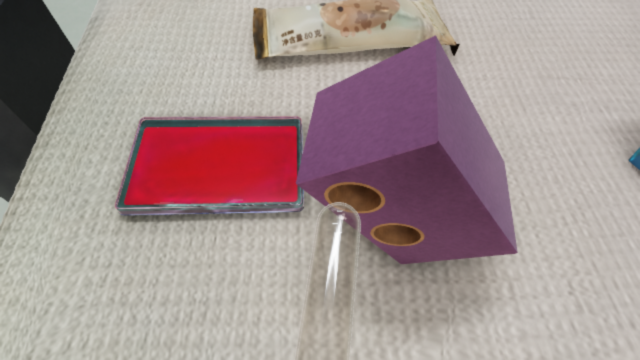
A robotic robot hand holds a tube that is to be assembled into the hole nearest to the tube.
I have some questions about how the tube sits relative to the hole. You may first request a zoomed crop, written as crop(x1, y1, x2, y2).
crop(230, 130, 460, 360)
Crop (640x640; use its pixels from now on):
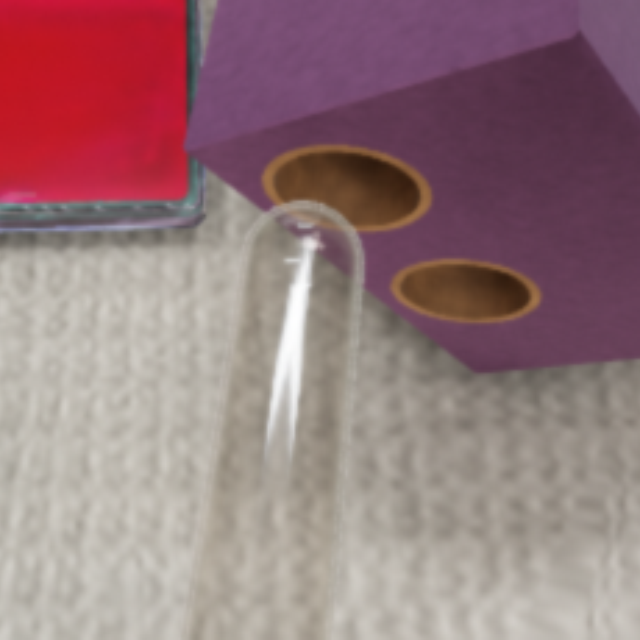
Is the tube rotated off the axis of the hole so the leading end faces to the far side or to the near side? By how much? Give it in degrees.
far side, 0.3 degrees
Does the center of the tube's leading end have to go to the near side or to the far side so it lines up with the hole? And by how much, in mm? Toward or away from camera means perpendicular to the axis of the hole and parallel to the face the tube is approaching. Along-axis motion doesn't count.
far side, 2 mm
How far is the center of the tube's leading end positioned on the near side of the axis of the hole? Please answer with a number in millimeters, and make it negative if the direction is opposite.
2
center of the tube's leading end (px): [308, 209]
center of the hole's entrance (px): [346, 191]
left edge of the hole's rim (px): [273, 181]
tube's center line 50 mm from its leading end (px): [270, 523]
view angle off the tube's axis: 61.1 degrees
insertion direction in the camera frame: [0.16, -0.83, 0.53]
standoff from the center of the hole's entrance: 5 mm
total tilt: 1.2 degrees
